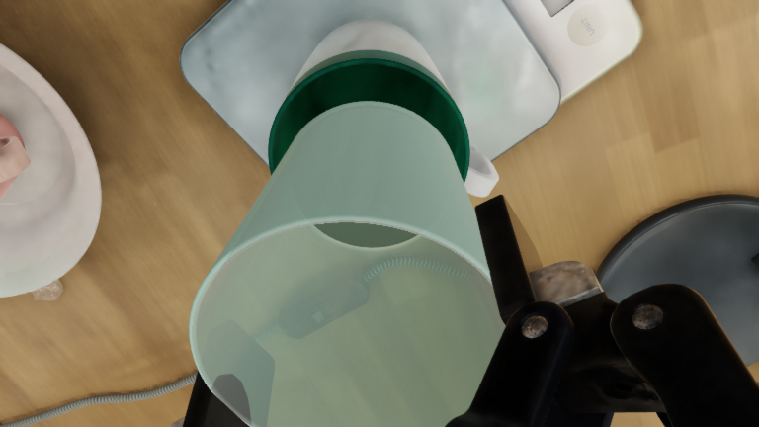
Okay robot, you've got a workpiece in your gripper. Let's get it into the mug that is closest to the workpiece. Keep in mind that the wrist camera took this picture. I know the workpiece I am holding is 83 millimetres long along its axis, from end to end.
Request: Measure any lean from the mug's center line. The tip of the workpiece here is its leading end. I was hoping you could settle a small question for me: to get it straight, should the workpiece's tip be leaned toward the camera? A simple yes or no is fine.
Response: No

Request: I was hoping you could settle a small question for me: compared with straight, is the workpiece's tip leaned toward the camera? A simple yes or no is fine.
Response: Yes

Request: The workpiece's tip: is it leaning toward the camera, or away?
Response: toward

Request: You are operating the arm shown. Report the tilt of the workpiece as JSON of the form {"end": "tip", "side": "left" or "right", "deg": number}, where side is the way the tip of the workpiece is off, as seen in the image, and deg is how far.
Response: {"end": "tip", "side": "right", "deg": 3}
